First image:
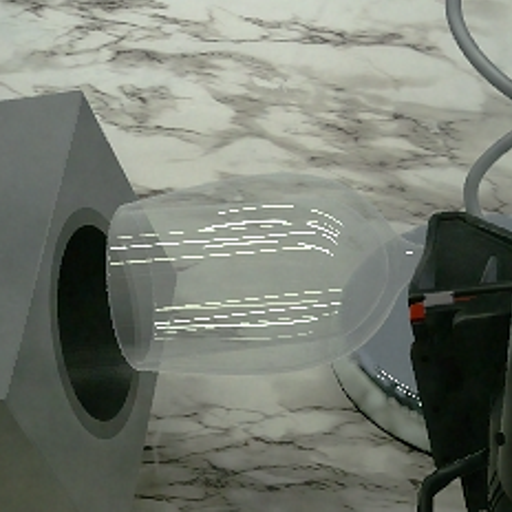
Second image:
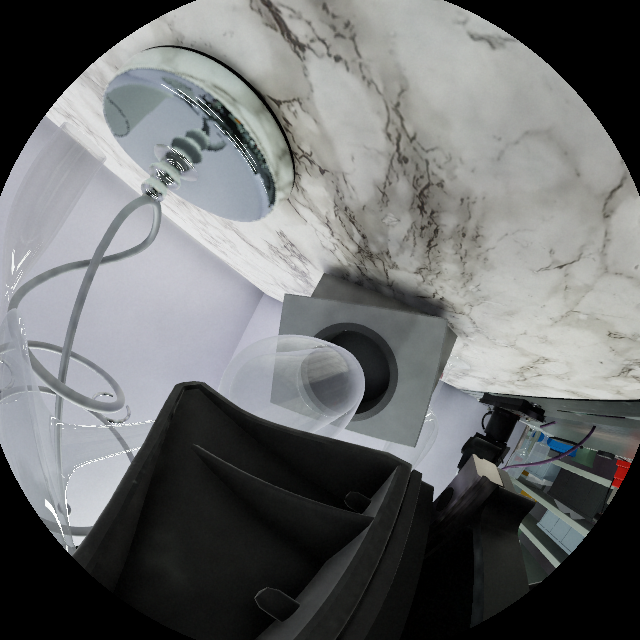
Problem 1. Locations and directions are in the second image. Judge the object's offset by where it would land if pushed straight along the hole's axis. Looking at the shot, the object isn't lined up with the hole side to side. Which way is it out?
Left
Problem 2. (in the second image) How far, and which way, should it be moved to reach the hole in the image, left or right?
10 mm right
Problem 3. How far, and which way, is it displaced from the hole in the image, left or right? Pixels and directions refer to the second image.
10 mm left
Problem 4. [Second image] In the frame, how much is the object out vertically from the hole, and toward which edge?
5 mm, toward the bottom edge
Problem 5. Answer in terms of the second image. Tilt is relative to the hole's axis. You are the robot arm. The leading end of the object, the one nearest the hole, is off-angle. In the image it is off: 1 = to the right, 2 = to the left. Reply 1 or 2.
1
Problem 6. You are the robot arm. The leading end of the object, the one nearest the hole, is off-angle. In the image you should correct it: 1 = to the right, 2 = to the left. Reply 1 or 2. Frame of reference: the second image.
2
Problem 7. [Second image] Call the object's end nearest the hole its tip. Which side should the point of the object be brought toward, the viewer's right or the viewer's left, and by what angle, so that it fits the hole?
The viewer's left, 2.5°
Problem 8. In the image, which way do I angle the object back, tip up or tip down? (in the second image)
Tip up
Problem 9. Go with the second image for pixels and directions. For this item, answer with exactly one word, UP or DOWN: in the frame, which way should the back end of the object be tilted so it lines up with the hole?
DOWN
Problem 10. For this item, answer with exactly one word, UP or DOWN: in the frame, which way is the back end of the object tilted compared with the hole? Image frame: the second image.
UP
